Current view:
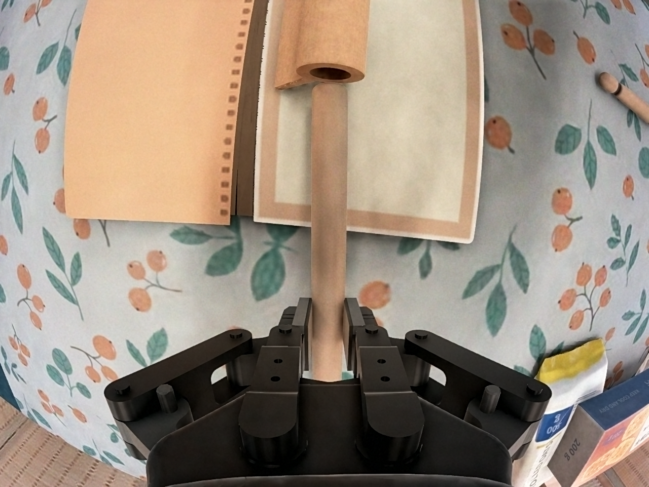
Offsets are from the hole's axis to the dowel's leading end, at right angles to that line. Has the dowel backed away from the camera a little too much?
Yes
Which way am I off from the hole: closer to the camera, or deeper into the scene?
Deeper into the scene.
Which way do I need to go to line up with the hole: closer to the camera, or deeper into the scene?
Closer to the camera.
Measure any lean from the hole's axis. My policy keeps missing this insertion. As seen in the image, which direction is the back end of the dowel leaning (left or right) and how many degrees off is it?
Right, 4 degrees
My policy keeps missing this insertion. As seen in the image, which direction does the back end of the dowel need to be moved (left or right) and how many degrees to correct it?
Left, 4 degrees
